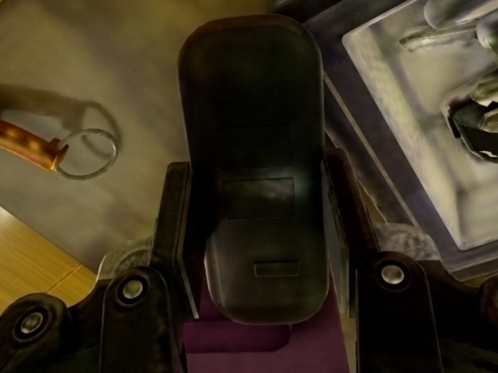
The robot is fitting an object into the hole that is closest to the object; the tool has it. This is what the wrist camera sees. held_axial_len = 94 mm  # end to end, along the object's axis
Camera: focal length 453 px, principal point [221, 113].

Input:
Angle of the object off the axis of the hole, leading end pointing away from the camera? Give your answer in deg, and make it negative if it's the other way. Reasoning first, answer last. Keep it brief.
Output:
Leading end at [271, 315]
50 mm back along its center line: [257, 176]
If it were straight, that would be at [257, 203]
The difference has a component of 29.7 px further from the camera
At about 2.69 px/mm, that's 29.7 / 2.69 = 11.0 mm
Its tail end leans asin(11.0 / 50) = 13° that way, so its leading end points nearer to the camera
Final answer: -13
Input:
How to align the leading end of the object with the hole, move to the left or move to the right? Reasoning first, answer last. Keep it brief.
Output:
Leading end at [271, 315], hole at [225, 323]
Gap along the axis ≈ 2.4 mm
Pushed straight in, it lands at [271, 320]
Its miss has a component of 45.5 px to the right
Scale that way ≈ 3.15 px/mm
Offset = 45.5 / 3.15 = 14.4 mm
Final answer: Left
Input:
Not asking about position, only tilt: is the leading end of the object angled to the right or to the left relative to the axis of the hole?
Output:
Left
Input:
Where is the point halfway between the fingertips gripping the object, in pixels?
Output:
[258, 180]
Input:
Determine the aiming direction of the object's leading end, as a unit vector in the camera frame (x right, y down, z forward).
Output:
[0.11, 0.93, 0.36]
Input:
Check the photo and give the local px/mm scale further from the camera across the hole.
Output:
2.9
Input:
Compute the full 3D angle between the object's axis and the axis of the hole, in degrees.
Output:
13°
